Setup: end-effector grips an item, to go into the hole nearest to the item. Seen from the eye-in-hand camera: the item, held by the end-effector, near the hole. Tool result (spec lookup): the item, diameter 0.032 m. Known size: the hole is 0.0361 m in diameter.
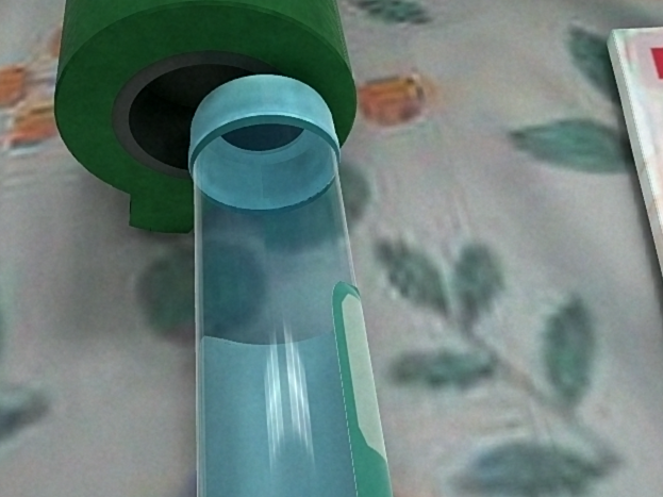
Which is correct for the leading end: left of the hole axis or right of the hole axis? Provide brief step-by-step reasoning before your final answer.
Leading end at (261,121), hole at (209,122)
Gap along the axis ≈ 4.1 mm
Pushed straight in, it lands at (260,107)
Its miss has a component of 51.4 px right
Scale that way ≈ 4.43 px/mm
Offset = 51.4 / 4.43 = 11.6 mm
So: right
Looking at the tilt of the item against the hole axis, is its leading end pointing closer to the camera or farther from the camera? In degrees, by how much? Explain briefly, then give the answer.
Leading end at (261,121)
50 mm back along its center line: (279,325)
If it were straight, that would be at (283,327)
The difference has a component of 1.6 px closer to the camera
At about 2.45 px/mm, that's 1.6 / 2.45 = 0.7 mm
Its rear end leans asin(0.7 / 50) = 1° that way, so its leading end points farther from the camera
So: 1° farther
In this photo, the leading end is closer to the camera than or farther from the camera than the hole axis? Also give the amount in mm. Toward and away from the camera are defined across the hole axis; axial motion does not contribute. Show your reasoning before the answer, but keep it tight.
Leading end at (261,121), hole at (209,122)
Gap along the axis ≈ 4.1 mm
Pushed straight in, it lands at (260,107)
Its miss has a component of 11.5 px closer to the camera
Scale that way ≈ 3.01 px/mm
Offset = 11.5 / 3.01 = 3.8 mm
So: 3.8 mm closer
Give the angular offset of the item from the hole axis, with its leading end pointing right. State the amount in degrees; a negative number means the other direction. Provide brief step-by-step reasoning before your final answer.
Leading end at (261,121)
50 mm back along its center line: (279,325)
If it were straight, that would be at (283,327)
The difference has a component of 4.8 px left
At about 5.55 px/mm, that's 4.8 / 5.55 = 0.9 mm
Its rear end leans asin(0.9 / 50) = 1° that way, so its leading end points right
So: 1
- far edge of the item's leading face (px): (263,164)
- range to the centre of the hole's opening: 16.5 cm
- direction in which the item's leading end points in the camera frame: [-0.09, -0.80, 0.60]
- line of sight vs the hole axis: 48°
